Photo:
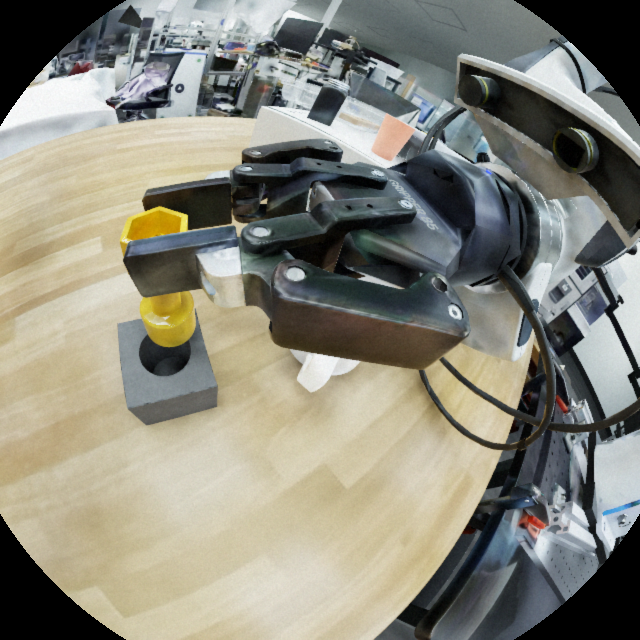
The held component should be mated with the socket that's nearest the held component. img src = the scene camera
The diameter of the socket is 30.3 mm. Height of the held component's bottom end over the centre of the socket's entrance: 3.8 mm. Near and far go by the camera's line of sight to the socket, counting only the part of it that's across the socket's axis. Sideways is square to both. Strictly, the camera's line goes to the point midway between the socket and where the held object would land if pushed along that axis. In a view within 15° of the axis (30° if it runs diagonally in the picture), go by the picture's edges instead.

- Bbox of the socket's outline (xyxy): [139, 326, 191, 376]
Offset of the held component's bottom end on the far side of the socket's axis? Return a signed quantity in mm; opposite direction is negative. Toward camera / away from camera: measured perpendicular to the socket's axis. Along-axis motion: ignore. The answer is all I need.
12.5
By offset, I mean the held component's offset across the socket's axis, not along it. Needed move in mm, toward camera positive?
12.5 mm
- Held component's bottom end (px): [171, 324]
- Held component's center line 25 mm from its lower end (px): [165, 297]
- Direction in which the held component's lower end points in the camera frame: [-0.34, 0.55, 0.76]
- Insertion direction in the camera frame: [-0.36, 0.56, 0.75]
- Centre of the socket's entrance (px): [164, 350]
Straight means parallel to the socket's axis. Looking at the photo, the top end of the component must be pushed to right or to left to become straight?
right
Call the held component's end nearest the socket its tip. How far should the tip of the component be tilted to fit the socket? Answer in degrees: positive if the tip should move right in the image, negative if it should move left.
-1.6°
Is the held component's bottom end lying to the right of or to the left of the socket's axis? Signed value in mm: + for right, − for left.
7.2
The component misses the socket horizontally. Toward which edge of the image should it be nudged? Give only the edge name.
left
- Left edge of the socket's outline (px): [139, 357]
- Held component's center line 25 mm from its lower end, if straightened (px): [166, 296]
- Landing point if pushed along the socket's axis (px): [171, 328]
